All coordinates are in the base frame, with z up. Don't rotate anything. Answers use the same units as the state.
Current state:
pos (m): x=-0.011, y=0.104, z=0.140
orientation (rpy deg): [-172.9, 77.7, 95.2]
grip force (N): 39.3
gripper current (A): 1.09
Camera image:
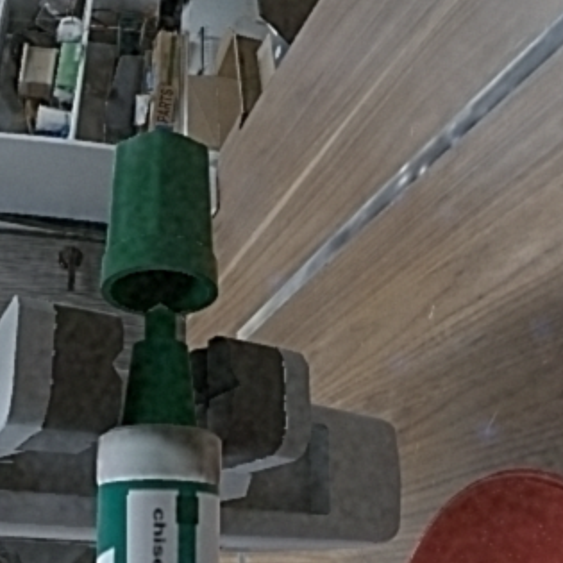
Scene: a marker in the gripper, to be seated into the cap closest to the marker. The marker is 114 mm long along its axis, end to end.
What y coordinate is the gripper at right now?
0.104
